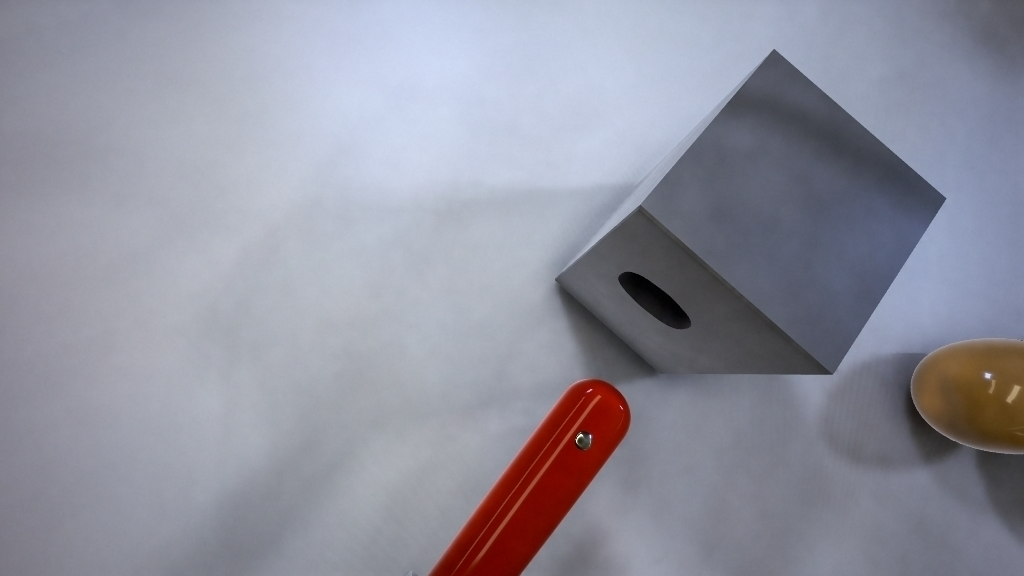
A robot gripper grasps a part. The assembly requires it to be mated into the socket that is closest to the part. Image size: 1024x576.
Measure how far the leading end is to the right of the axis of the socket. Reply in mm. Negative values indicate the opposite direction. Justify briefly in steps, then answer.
Leading end at (614, 387), socket at (653, 301)
Gap along the axis ≈ 28.7 mm
Pushed straight in, it lands at (674, 309)
Its miss has a component of 22.0 px to the right
Scale that way ≈ 3.58 px/mm
Offset = 22.0 / 3.58 = 6.1 mm
=> 6.1
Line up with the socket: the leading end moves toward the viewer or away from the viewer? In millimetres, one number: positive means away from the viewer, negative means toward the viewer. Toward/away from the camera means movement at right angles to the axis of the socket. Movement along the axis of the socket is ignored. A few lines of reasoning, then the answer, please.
Leading end at (614, 387), socket at (653, 301)
Gap along the axis ≈ 28.7 mm
Pushed straight in, it lands at (674, 309)
Its miss has a component of 5.3 px toward the viewer
Scale that way ≈ 1.36 px/mm
Offset = 5.3 / 1.36 = 3.9 mm
=> 3.9
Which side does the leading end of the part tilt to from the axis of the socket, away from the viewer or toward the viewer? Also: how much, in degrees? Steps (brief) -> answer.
If it were straight, the part would be seen about 78° from end-on
It's seen about 79° from end-on
Its rear end leans 79 - 78 = 1° away from the viewer, so its leading end points toward the viewer
=> toward, 1 degree
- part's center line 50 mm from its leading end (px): (494, 545)
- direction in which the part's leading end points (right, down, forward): [0.64, -0.73, 0.22]
